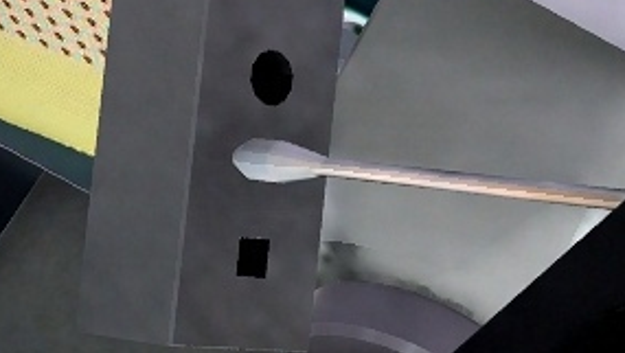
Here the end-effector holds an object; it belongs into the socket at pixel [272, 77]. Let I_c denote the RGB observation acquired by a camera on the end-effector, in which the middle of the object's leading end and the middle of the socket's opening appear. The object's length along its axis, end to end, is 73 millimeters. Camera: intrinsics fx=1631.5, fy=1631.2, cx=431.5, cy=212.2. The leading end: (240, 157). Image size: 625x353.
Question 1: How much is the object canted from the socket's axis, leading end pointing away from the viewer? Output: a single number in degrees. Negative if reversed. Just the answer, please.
2
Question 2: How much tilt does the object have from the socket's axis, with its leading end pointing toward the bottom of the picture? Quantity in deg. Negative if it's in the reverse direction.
-3
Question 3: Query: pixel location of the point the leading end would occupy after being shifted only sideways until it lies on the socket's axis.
(282, 77)
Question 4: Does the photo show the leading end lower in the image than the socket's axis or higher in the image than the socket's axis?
Lower
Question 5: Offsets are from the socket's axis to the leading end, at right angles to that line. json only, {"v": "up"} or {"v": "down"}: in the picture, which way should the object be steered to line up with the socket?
{"v": "up"}
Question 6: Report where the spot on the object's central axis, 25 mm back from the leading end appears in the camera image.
(401, 175)
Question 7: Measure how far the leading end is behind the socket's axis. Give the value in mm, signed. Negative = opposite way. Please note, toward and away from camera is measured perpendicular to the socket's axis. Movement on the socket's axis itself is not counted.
-6.0
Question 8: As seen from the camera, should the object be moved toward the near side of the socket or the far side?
far
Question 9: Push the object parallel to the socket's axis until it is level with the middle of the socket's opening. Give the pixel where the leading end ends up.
(230, 157)
